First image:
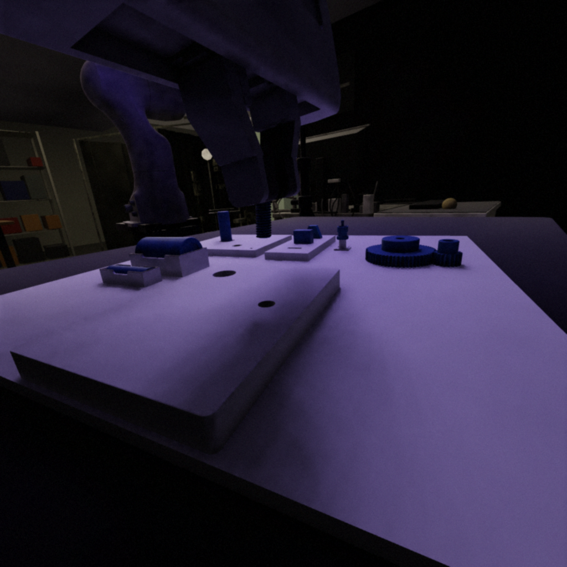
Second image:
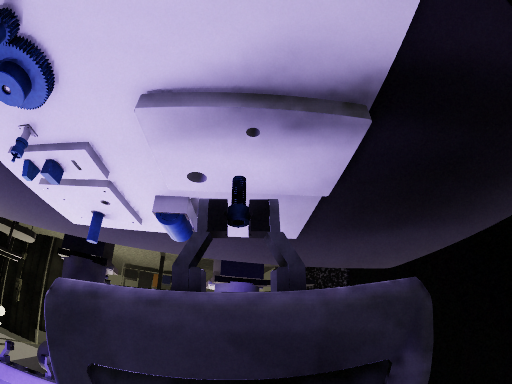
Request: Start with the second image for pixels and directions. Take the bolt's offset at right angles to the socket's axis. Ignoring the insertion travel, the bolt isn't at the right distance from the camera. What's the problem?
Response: It's too far from the camera.
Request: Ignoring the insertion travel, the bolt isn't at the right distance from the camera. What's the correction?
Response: Bring it closer to the camera.
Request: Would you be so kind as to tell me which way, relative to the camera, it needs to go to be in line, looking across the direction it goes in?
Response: Toward the camera
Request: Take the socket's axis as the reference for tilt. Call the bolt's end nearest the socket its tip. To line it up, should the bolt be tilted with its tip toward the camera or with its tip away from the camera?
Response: Tilt it 5° with its tip toward the camera.
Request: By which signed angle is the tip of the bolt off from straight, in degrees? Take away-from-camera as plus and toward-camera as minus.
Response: +5°
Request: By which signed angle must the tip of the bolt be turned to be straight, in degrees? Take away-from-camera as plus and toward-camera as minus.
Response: -5°
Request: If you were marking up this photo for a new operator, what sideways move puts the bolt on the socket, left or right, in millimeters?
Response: Right, 7.0 mm
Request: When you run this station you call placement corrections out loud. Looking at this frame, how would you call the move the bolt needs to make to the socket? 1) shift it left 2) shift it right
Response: 2
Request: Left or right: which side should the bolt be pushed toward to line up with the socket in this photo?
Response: right
